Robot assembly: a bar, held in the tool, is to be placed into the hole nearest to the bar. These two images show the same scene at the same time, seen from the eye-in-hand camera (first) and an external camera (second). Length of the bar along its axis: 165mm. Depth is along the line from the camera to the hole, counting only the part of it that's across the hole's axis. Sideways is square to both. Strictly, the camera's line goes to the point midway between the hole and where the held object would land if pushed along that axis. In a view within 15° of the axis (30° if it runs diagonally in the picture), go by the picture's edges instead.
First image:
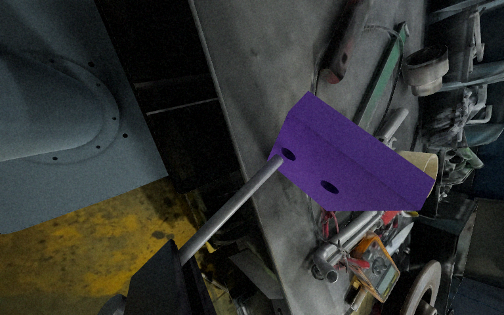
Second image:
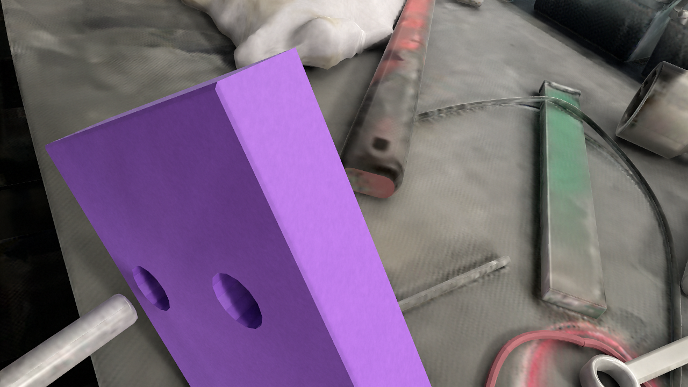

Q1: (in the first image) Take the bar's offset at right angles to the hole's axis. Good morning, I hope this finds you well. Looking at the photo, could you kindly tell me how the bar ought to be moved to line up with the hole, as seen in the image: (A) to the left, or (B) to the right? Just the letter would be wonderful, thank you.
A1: B

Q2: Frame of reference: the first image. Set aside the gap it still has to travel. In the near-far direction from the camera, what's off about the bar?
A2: It's too far from the camera.

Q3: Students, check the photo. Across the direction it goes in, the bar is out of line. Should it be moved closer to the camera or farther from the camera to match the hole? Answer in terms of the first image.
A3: Closer

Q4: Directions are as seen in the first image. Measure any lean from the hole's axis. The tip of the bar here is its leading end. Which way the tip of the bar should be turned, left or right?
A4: It should be turned to the left.
